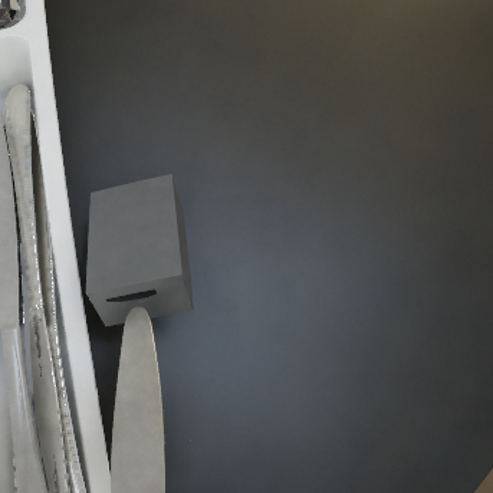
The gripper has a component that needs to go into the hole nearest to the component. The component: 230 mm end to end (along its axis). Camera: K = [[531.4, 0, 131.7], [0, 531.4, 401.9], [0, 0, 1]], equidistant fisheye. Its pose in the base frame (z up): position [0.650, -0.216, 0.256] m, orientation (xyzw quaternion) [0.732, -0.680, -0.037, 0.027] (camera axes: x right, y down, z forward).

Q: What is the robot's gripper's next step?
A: Tilt the component's rear end 9 degrees closer to the camera, pivoting on its leading end. Shift the component 2.0 mm left and 2.7 mm closer to the camera. Then slide it straight in.
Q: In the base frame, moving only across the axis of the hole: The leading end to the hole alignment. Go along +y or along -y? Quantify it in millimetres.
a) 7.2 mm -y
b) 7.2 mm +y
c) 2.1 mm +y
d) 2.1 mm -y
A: c
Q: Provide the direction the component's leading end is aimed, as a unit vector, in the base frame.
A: [0.91, 0.09, -0.40]
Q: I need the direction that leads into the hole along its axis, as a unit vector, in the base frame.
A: [0.84, 0.09, -0.54]
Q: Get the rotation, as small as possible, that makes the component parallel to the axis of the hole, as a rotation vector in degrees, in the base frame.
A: [-1, 9, 0]
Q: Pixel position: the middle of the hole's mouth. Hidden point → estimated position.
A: (131, 297)
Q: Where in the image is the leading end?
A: (137, 306)
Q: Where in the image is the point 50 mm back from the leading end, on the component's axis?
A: (139, 444)
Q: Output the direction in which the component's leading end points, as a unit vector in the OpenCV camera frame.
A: [-0.01, -0.95, 0.32]
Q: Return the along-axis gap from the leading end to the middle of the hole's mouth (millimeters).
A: 2.3 mm
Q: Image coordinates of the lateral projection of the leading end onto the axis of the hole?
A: (131, 302)
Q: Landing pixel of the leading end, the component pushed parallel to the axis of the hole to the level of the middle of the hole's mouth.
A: (137, 301)
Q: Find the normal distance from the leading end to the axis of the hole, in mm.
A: 3.4 mm
